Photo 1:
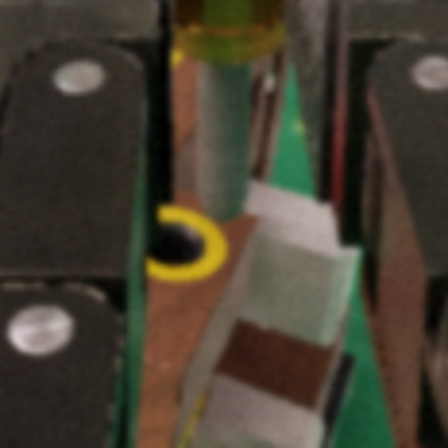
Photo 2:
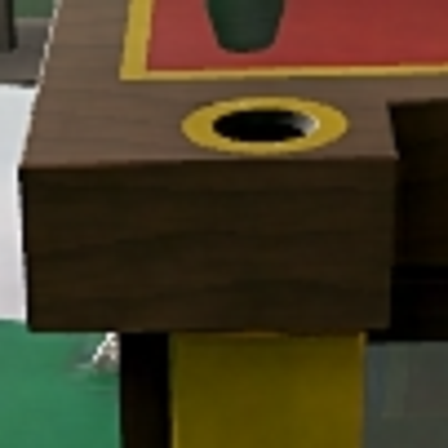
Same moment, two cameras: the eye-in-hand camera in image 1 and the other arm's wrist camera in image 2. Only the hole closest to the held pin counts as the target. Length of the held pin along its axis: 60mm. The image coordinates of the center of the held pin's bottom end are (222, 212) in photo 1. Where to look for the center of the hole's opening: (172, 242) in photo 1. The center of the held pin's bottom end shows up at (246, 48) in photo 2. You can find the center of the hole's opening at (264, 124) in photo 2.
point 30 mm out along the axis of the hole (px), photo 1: (203, 27)
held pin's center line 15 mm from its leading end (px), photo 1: (224, 101)
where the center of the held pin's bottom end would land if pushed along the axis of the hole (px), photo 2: (245, 150)
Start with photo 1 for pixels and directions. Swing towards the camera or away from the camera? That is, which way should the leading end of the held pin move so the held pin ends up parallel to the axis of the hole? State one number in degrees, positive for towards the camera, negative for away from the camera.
-1
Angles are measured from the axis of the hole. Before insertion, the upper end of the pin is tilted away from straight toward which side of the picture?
Left
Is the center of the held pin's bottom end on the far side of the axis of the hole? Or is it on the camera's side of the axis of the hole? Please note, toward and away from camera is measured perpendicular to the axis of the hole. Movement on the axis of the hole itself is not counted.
camera's side
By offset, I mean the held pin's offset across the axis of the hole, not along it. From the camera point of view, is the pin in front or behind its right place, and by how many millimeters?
In front, 2.7 mm
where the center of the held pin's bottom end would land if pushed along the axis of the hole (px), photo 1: (214, 265)
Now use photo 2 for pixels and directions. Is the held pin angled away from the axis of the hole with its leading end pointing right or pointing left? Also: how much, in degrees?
1° right
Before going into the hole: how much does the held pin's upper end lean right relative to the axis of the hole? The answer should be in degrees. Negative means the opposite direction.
-1
